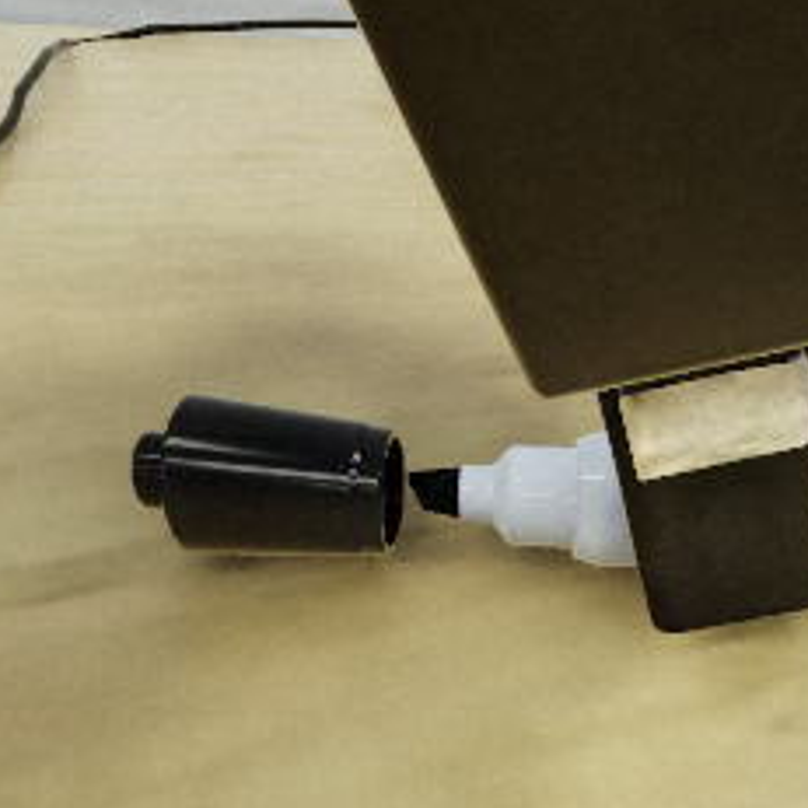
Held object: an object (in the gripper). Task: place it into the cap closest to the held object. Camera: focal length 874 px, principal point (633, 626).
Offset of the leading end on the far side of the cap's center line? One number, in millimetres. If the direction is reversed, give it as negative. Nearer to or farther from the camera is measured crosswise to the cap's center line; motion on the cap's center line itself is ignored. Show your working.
Leading end at (406, 485), cap at (393, 492)
Gap along the axis ≈ 1.0 mm
Pushed straight in, it lands at (397, 484)
Its miss has a component of 3.6 px to the far side
Scale that way ≈ 1.6 px/mm
Offset = 3.6 / 1.6 = 2.2 mm
Answer: 2.2

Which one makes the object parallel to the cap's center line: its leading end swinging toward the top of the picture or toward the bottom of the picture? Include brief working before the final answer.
Leading end at (406, 485)
20 mm back along its center line: (569, 492)
If it were straight, that would be at (569, 500)
The difference has a component of 7.3 px toward the top of the picture
At about 8.09 px/mm, that's 7.3 / 8.09 = 0.9 mm
Its back end leans asin(0.9 / 20) = 3° that way, so its leading end points toward the bottom of the picture
Answer: up
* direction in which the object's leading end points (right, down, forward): [-0.99, -0.03, -0.12]
